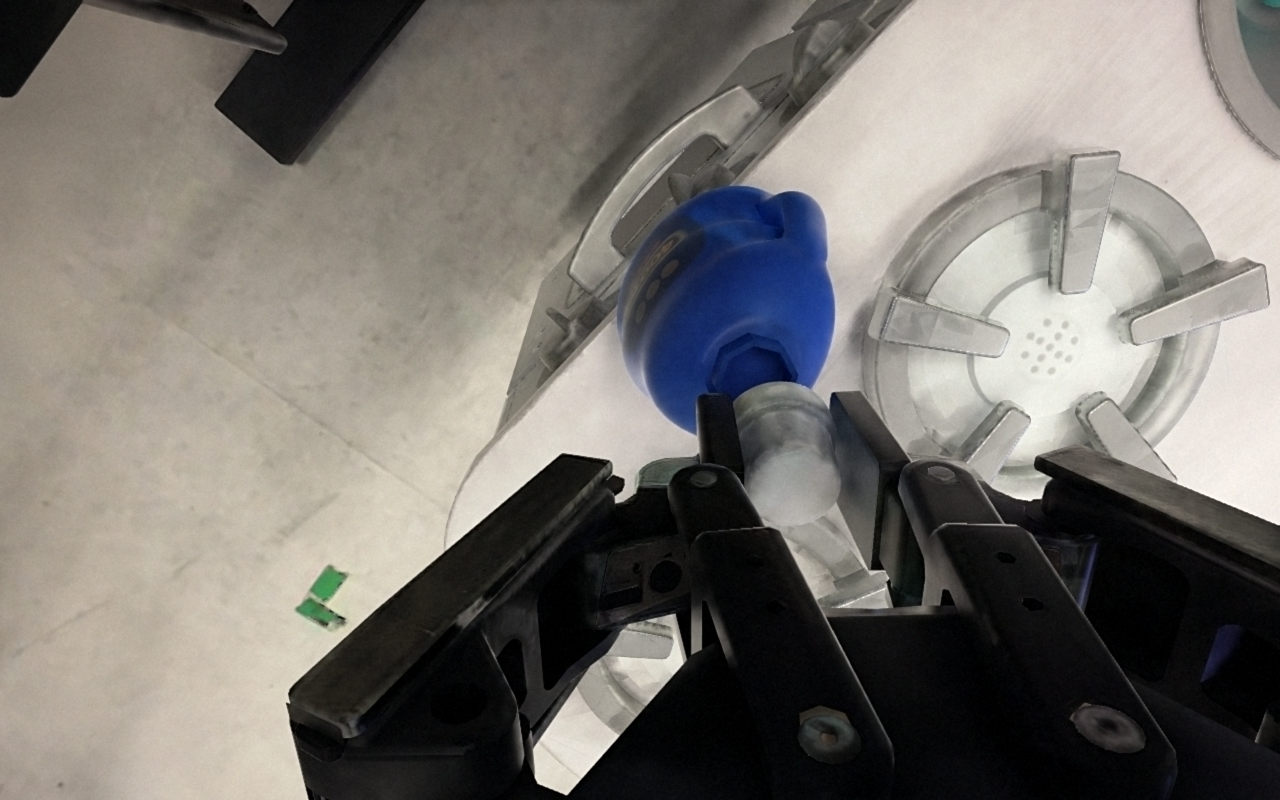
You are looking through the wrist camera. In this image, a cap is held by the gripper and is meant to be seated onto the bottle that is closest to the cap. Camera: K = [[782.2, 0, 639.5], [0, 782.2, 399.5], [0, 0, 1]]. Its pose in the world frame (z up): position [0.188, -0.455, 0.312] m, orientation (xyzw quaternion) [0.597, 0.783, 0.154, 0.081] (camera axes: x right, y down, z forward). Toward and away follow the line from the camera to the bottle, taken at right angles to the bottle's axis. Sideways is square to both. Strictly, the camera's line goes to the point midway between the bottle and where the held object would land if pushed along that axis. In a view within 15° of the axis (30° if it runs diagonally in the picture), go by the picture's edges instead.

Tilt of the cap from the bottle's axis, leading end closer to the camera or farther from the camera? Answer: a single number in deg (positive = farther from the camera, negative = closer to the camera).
-5

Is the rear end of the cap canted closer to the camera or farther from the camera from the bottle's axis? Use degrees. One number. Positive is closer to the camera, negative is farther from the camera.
-5

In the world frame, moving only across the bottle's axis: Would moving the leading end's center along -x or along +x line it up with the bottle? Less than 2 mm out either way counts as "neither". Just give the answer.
-x

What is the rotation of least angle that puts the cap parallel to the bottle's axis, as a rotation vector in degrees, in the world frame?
[-1, -9, 0]

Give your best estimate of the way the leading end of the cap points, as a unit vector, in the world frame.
[-0.15, 0.01, -0.99]

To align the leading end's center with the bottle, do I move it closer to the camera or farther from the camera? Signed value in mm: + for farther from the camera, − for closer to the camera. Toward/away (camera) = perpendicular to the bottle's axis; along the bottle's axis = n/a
-8.2

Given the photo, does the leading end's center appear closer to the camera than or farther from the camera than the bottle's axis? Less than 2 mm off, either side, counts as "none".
Farther

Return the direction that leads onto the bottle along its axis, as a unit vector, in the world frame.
[0.00, 0.00, -1.00]
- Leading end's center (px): (775, 429)
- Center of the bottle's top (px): (756, 380)
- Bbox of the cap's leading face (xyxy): [720, 380, 831, 475]
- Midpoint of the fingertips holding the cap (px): (777, 433)
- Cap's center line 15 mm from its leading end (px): (786, 465)
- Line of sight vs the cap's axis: 31°
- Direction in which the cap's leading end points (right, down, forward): [0.00, -0.47, 0.88]
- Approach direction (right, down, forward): [-0.06, -0.34, 0.94]
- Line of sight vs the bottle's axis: 22°
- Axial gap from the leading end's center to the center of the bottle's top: 10.3 mm
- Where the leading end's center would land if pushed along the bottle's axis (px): (766, 412)
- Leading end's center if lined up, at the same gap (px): (765, 395)
